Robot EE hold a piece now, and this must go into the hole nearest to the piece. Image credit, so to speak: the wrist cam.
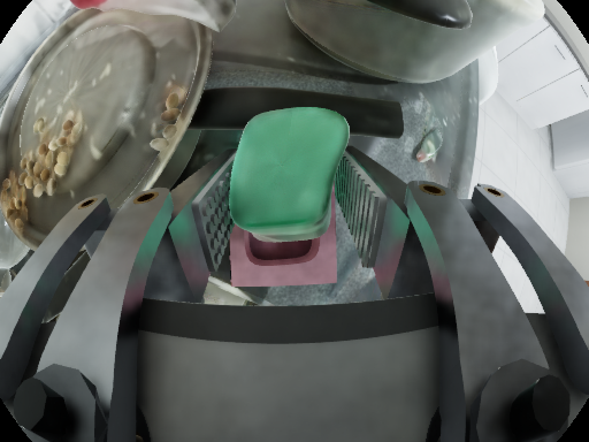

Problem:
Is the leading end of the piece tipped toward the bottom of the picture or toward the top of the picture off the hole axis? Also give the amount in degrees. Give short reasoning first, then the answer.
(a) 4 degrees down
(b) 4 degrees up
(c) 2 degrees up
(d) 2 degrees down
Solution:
Leading end at x=290, y=193
30 mm back along its center line: x=289, y=175
If it were straight, that would be at x=296, y=181
The difference has a component of 5.6 px toward the top of the picture
At about 2.66 px/mm, that's 5.6 / 2.66 = 2.1 mm
Its tail end leans asin(2.1 / 30) = 4° that way, so its leading end points toward the bottom of the picture
So: a

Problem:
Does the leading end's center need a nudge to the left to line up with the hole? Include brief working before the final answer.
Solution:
Leading end at x=290, y=193, hole at x=282, y=220
Gap along the axis ≈ 19.7 mm
Pushed straight in, it lands at x=287, y=199
Its miss has a component of 4.5 px to the right
Scale that way ≈ 1.75 px/mm
Offset = 4.5 / 1.75 = 2.6 mm
So: yes

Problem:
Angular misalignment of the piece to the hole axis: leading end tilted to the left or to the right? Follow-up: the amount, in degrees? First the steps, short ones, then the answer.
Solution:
Leading end at x=290, y=193
30 mm back along its center line: x=289, y=175
If it were straight, that would be at x=296, y=181
The difference has a component of 7.3 px to the left
At about 2.73 px/mm, that's 7.3 / 2.73 = 2.7 mm
Its tail end leans asin(2.7 / 30) = 5° that way, so its leading end points to the right
So: right, 5 degrees

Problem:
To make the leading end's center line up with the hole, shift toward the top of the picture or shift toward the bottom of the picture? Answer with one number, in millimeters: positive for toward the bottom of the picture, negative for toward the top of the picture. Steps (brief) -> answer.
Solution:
Leading end at x=290, y=193, hole at x=282, y=220
Gap along the axis ≈ 19.7 mm
Pushed straight in, it lands at x=287, y=199
Its miss has a component of 21.9 px toward the top of the picture
Scale that way ≈ 1.75 px/mm
Offset = 21.9 / 1.75 = 12.5 mm
So: +12.5
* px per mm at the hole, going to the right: 1.8
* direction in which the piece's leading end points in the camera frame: [-0.01, 0.11, 0.99]
